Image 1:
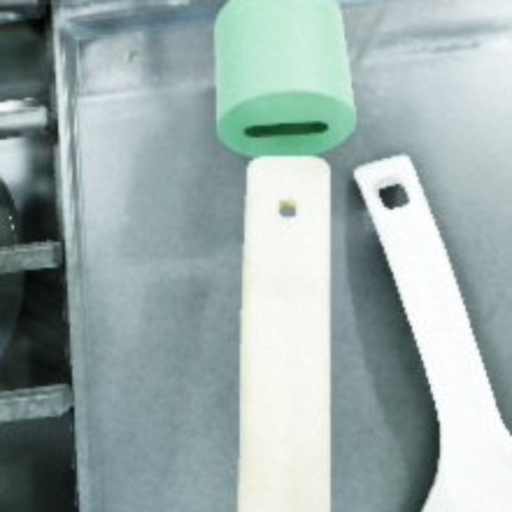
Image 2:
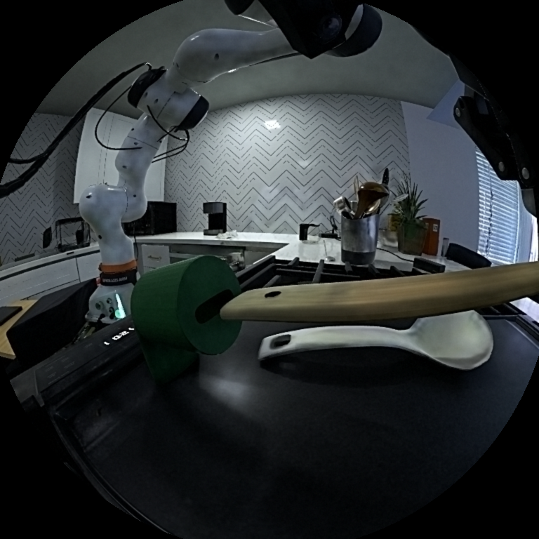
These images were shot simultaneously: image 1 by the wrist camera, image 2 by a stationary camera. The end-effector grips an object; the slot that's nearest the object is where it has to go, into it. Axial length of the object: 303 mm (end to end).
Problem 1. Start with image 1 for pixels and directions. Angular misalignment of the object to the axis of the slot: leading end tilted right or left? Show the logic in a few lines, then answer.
Leading end at (288, 159)
50 mm back along its center line: (287, 316)
If it were straight, that would be at (300, 316)
The difference has a component of 12.8 px left
At about 3.49 px/mm, that's 12.8 / 3.49 = 3.7 mm
Its back end leans asin(3.7 / 50) = 4° that way, so its leading end points right
Final answer: Right
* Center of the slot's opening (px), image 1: (286, 129)
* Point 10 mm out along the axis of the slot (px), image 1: (288, 156)
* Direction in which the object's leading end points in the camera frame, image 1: [0.04, -0.92, 0.40]
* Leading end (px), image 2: (236, 303)
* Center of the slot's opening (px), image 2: (216, 304)
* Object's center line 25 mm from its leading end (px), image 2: (291, 301)
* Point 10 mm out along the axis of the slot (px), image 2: (234, 303)
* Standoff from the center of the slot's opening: 11.4 mm
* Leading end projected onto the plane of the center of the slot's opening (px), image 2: (216, 304)
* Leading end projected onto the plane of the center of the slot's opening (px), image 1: (285, 129)
